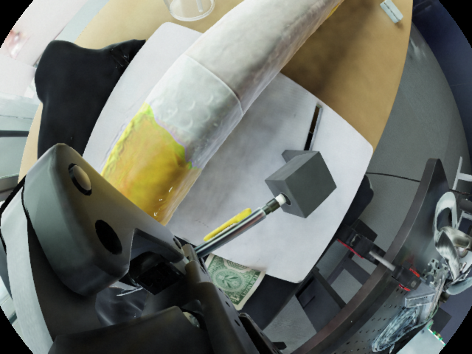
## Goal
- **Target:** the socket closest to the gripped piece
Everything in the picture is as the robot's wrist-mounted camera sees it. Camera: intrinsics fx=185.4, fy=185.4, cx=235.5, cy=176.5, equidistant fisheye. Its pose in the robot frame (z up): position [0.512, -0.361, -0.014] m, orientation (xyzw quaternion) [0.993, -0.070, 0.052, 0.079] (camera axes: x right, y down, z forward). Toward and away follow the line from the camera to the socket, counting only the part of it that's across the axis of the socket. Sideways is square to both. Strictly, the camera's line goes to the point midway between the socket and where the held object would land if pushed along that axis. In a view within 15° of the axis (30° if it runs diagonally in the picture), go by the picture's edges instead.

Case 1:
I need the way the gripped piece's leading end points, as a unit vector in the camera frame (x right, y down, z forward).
[0.84, -0.54, 0.10]

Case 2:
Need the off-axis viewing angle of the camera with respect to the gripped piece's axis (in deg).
76°

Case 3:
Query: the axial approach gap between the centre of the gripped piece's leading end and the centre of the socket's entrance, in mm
1.8 mm

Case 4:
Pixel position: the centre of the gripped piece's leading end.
[283, 197]

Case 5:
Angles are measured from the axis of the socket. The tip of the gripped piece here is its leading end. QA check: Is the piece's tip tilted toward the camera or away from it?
The tip is tilted 6° toward the camera.

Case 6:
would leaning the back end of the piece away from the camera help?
no

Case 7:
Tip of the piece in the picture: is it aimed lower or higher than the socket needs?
lower

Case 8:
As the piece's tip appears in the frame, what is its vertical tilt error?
Tip tilted down

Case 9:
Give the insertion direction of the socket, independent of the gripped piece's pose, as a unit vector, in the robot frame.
[0.89, 0.41, -0.21]

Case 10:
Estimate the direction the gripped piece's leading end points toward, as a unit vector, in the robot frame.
[0.91, 0.40, -0.08]

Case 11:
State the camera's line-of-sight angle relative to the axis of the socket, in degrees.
69°

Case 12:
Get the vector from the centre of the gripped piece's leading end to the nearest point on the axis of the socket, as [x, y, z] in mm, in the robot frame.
[0.8, -3.0, -2.5]

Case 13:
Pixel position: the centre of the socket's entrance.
[285, 199]

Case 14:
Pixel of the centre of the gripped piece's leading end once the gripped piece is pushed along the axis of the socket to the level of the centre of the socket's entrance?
[285, 196]

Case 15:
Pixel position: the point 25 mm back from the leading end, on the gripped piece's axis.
[251, 219]

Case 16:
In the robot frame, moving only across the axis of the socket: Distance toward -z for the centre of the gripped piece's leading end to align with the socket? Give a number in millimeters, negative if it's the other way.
2.5

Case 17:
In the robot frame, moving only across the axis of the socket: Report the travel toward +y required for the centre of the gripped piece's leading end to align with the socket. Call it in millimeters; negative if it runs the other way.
-3.0
